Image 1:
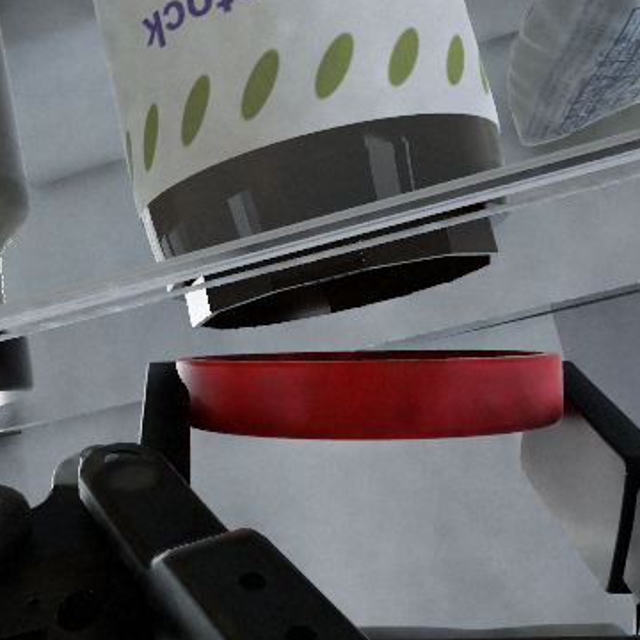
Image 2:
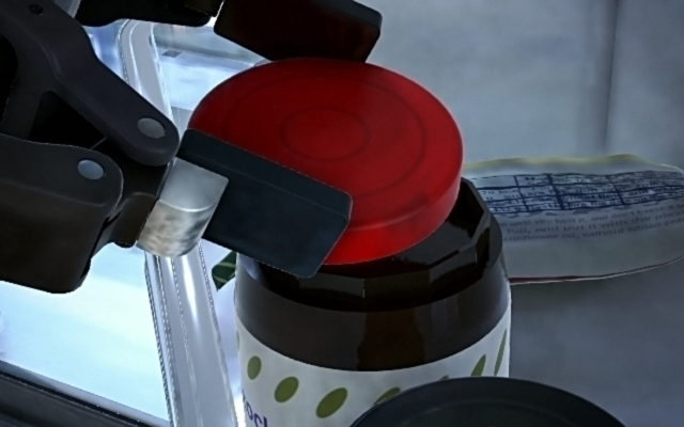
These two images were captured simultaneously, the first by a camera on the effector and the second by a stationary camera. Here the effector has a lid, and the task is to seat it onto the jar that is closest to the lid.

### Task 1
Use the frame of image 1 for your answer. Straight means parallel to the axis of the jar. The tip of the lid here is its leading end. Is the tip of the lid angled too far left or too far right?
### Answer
Too far right
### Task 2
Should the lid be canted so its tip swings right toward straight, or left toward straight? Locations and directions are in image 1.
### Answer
Left
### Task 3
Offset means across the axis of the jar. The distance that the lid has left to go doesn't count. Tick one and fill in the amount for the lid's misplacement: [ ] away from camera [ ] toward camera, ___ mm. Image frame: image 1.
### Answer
Toward camera, 10.4 mm
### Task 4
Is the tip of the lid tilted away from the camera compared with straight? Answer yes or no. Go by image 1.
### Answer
no
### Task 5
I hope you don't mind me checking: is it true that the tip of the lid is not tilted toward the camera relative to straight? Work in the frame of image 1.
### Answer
No
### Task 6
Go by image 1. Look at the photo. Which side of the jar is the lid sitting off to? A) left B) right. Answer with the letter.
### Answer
B
